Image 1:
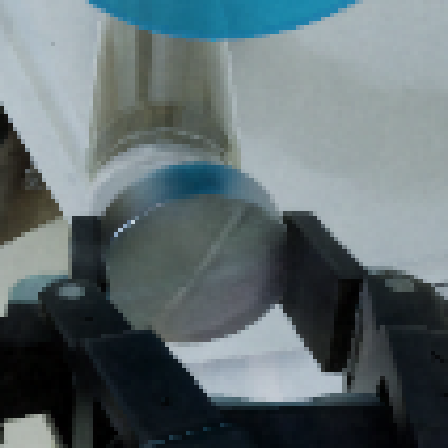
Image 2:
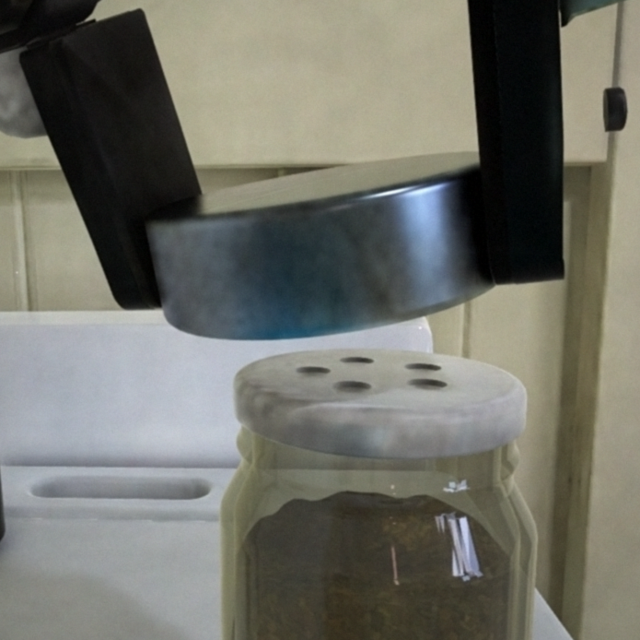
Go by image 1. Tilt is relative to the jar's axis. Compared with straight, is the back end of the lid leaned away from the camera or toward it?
Toward the camera
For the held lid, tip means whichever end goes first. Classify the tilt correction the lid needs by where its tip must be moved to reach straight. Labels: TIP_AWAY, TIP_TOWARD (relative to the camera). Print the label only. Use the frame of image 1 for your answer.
TIP_TOWARD
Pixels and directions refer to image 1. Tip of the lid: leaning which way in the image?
Left
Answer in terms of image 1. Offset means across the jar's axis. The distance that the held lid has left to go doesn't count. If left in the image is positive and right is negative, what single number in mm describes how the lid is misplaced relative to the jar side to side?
-6 mm
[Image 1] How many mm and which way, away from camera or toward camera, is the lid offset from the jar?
3 mm toward the camera.
